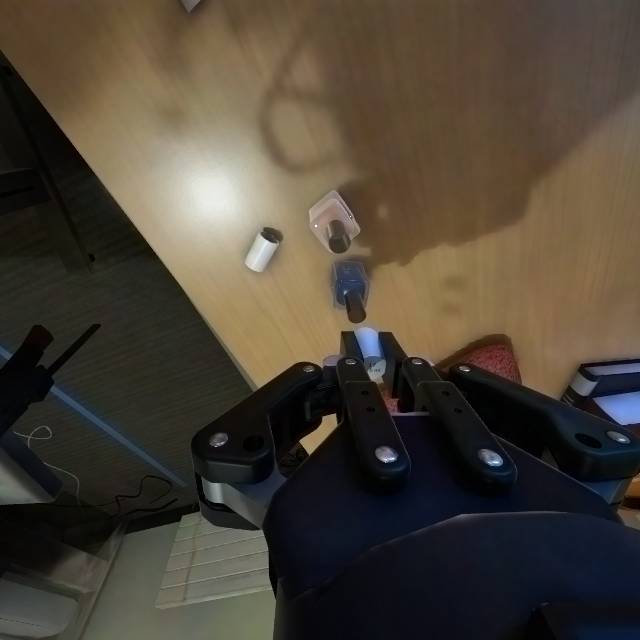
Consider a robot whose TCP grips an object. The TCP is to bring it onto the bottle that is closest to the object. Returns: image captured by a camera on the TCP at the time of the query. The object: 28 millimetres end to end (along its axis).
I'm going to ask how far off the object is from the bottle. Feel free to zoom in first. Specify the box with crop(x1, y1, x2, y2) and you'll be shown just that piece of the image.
crop(320, 260, 430, 370)
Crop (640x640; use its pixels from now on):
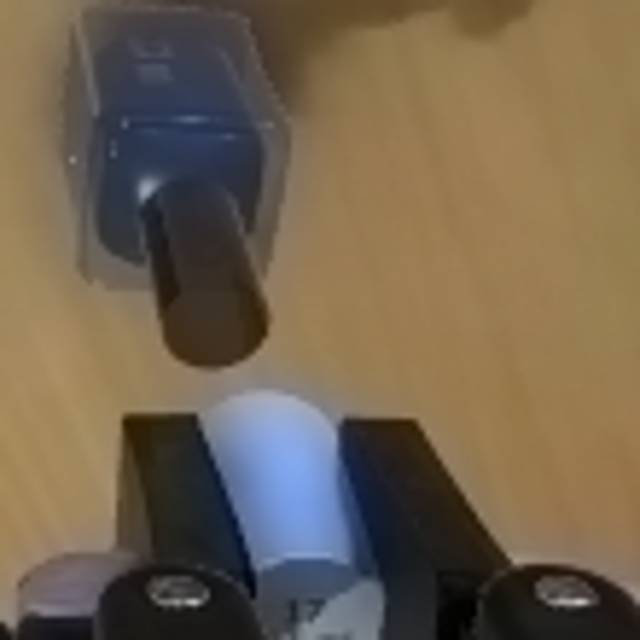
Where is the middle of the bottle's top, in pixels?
(216,325)
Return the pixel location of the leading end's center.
(257,460)
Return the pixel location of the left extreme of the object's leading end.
(177,481)
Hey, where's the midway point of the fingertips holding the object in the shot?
(261,504)
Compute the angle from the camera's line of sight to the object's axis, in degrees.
35.0°
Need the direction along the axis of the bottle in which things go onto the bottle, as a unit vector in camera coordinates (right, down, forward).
[-0.05, -0.57, 0.82]
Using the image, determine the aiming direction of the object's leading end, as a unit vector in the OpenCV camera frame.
[-0.01, -0.50, 0.87]
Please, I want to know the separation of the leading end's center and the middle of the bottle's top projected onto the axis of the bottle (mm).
28.2 mm
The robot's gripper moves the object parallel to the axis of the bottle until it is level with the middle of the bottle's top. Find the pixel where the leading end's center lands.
(215,313)
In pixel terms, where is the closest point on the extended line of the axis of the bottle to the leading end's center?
(257,473)
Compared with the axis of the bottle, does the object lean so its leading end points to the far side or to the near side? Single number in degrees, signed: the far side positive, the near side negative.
4.9
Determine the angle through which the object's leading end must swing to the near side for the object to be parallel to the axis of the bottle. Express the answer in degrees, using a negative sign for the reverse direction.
4.9
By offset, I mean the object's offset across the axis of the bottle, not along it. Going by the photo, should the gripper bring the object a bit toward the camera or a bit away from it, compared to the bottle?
A bit away from the camera, 1.7 mm.
